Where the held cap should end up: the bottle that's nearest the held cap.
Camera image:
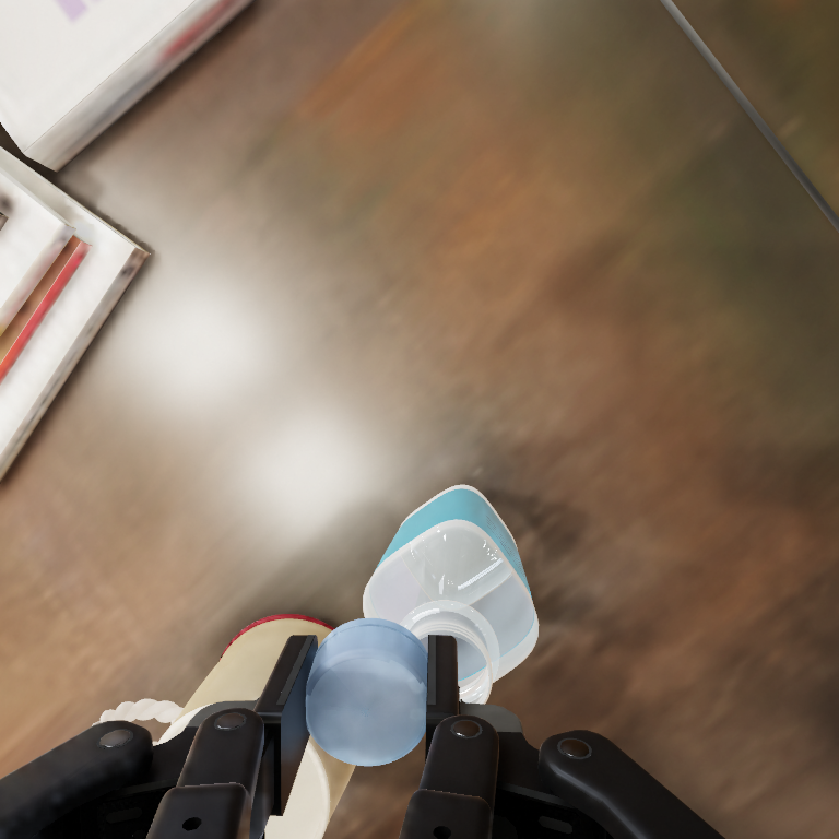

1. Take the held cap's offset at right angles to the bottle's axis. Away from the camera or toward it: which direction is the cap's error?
Toward the camera.
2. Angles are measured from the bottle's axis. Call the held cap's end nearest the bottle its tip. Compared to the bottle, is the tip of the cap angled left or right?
Left.
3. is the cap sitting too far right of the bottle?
no
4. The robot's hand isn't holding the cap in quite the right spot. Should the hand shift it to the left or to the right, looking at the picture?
It should shift it to the right.
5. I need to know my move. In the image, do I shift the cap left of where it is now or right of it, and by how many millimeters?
Right of it, 18.5 mm
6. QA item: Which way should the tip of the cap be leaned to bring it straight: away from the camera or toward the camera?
The tip should be leaned 6° away from the camera.
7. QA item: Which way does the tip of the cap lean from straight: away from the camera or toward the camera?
The tip leans 6° toward the camera.
